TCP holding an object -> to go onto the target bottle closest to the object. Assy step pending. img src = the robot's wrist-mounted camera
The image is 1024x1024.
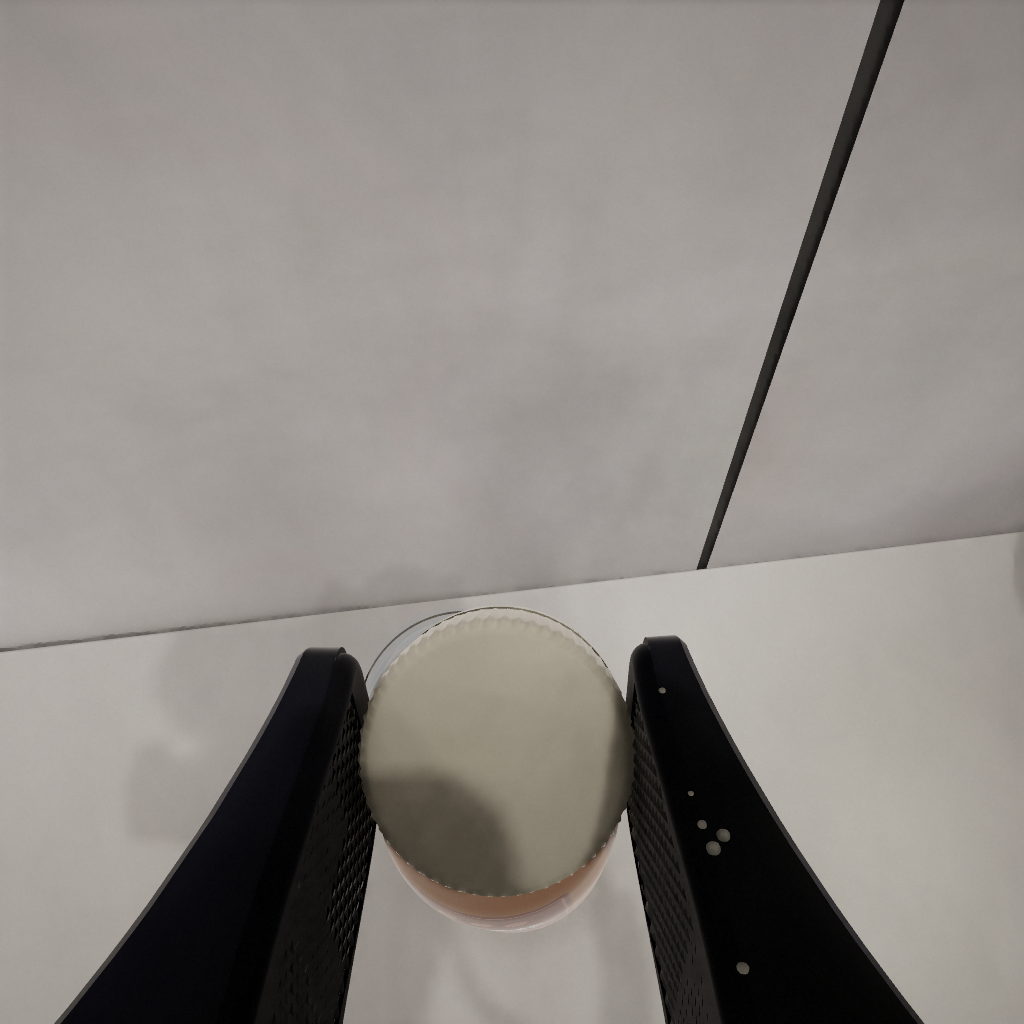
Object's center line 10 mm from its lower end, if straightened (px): (495, 708)
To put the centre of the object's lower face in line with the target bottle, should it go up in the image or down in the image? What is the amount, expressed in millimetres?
8 mm up
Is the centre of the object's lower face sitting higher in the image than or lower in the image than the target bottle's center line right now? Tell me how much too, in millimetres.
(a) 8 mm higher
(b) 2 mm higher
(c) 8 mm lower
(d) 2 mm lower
c
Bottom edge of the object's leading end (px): (502, 852)
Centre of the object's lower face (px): (501, 727)
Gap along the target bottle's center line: 9 mm
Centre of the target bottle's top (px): (451, 690)
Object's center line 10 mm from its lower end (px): (498, 746)
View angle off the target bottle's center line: 17°
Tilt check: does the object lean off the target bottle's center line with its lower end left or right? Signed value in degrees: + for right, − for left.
-2
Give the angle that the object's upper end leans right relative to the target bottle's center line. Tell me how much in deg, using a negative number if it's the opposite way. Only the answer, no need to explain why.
2
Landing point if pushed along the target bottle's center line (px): (505, 743)
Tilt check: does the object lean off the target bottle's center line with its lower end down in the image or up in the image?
Up
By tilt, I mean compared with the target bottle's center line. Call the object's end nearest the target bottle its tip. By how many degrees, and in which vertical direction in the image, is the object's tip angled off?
25° up
